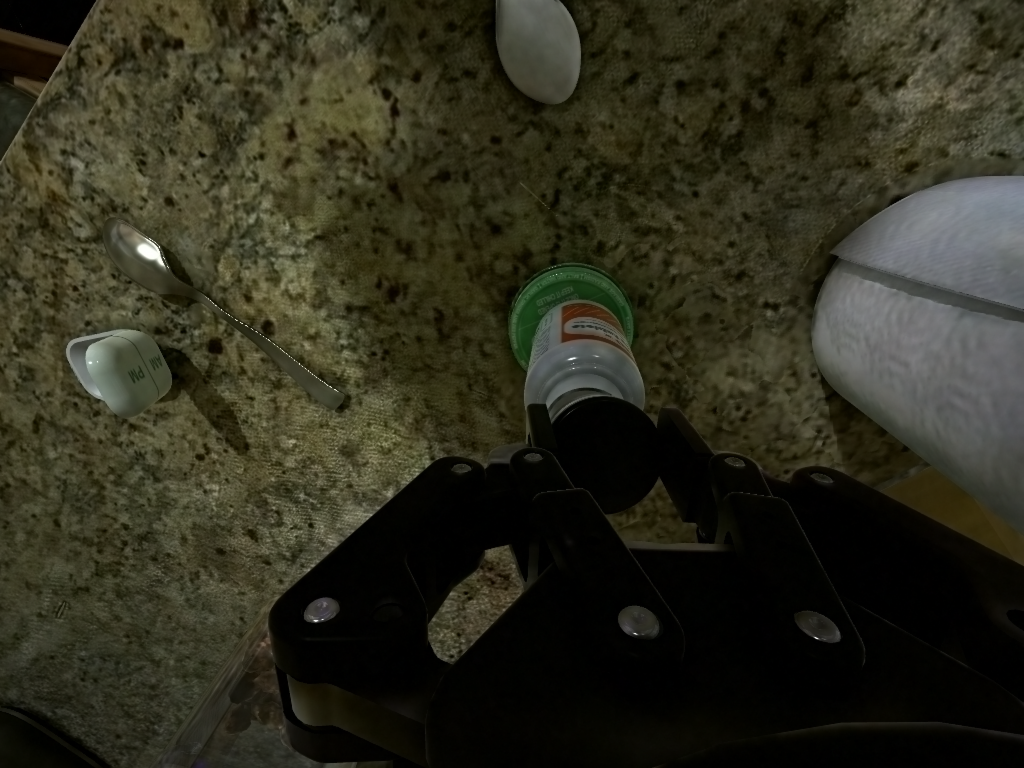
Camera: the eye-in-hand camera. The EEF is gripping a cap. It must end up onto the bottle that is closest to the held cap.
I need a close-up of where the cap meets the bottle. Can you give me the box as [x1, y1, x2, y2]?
[520, 350, 710, 540]
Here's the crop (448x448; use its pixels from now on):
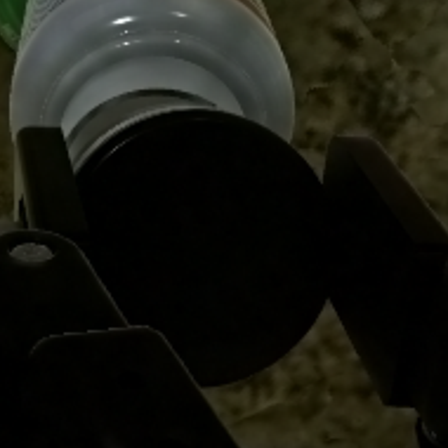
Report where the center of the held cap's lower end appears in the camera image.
(179,232)
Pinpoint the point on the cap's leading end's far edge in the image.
(200,358)
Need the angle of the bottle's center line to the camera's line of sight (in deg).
28°
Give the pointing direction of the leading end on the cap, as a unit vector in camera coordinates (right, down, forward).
[0.00, -0.06, 1.00]
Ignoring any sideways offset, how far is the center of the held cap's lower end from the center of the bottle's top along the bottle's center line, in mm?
8 mm
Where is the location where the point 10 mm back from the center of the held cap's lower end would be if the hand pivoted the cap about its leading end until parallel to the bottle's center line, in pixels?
(184,267)
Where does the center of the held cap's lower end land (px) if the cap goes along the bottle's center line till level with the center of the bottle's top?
(176,205)
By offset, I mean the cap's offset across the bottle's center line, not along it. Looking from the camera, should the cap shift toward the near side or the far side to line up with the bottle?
Near side
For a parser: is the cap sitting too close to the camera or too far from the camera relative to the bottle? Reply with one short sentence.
It is too far from the camera.
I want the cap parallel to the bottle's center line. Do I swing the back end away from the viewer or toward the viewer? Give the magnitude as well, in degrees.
away, 18°
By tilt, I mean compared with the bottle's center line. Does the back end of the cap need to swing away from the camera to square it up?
Yes
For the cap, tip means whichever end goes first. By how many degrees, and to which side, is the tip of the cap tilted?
8° to the left
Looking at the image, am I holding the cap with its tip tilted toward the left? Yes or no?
Yes
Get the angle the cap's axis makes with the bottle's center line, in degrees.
20°
